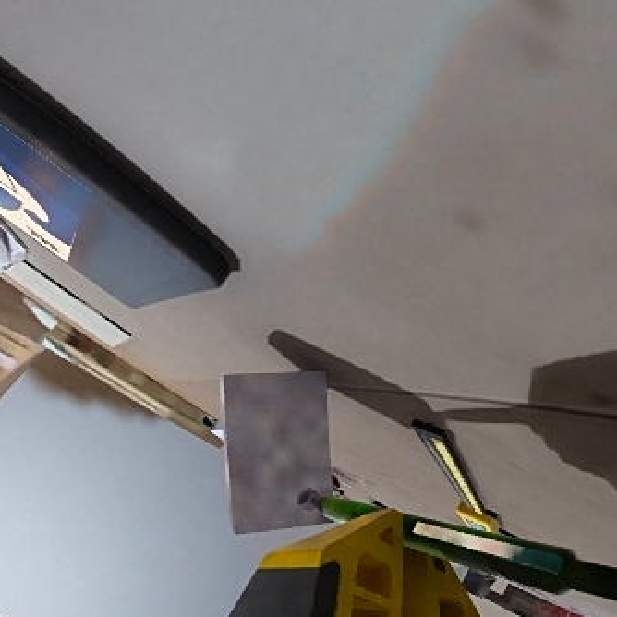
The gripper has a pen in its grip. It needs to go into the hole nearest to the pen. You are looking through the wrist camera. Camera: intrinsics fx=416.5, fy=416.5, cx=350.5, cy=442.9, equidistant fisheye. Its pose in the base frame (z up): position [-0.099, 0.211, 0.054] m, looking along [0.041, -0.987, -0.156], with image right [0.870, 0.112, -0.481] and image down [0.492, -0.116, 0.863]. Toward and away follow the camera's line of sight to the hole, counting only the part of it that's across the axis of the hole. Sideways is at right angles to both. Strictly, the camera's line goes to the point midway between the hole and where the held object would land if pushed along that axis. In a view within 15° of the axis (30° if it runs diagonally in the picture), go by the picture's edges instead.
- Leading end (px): [312, 500]
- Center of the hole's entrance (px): [308, 499]
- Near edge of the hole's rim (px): [299, 493]
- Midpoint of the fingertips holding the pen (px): [398, 518]
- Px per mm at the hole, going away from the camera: 2.0
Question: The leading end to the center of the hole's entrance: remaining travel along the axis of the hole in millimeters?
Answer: Unclear at this size: roughly 1 to 22 mm. A closer look would settle it.
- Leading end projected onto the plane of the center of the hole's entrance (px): [309, 498]
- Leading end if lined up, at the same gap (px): [312, 501]
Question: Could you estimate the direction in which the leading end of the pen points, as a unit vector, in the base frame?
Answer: [-0.35, -0.93, 0.09]
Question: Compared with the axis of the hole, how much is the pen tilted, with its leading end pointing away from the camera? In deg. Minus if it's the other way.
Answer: -4
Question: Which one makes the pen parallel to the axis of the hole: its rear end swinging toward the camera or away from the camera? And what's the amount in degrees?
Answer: Toward, 4 degrees
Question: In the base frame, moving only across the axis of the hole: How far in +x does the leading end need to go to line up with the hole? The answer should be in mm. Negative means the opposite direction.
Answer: 0.1
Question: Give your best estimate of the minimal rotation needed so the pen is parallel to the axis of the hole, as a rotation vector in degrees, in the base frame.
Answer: [5, -1, 4]
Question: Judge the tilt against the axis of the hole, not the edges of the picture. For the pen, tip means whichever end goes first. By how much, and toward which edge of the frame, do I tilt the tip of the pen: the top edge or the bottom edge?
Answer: 5° toward the top edge
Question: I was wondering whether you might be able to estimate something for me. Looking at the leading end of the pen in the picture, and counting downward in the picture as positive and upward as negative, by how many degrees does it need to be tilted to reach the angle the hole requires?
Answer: -5°
